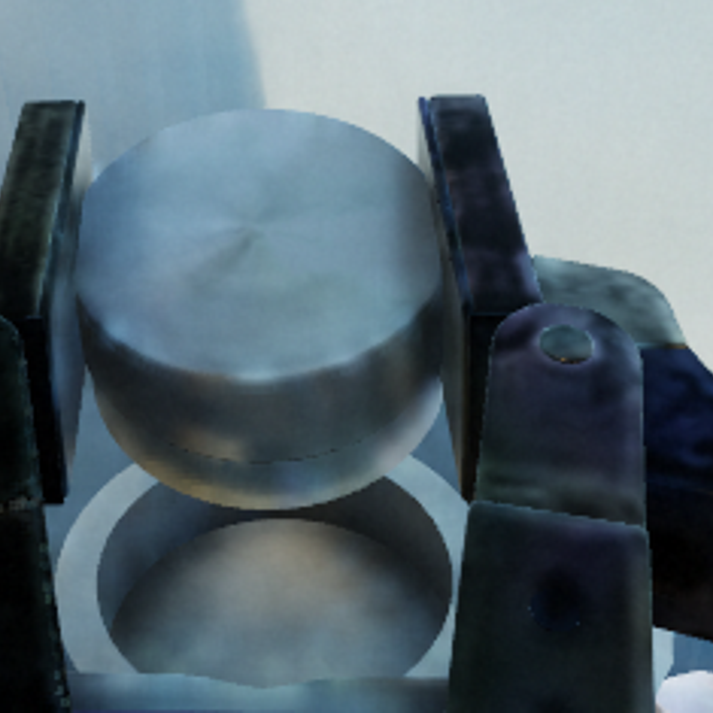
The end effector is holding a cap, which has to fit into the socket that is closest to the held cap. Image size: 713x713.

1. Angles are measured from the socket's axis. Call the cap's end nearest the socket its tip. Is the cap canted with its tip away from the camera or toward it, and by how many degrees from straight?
Tip away from the camera, 11.1°

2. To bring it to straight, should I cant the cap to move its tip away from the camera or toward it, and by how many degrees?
Tip toward the camera, 11.1°

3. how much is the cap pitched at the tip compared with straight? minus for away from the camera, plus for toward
-11.1°

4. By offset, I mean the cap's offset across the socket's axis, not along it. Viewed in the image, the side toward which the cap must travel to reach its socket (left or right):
Left

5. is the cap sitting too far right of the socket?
yes

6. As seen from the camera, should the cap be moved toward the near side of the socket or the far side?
far
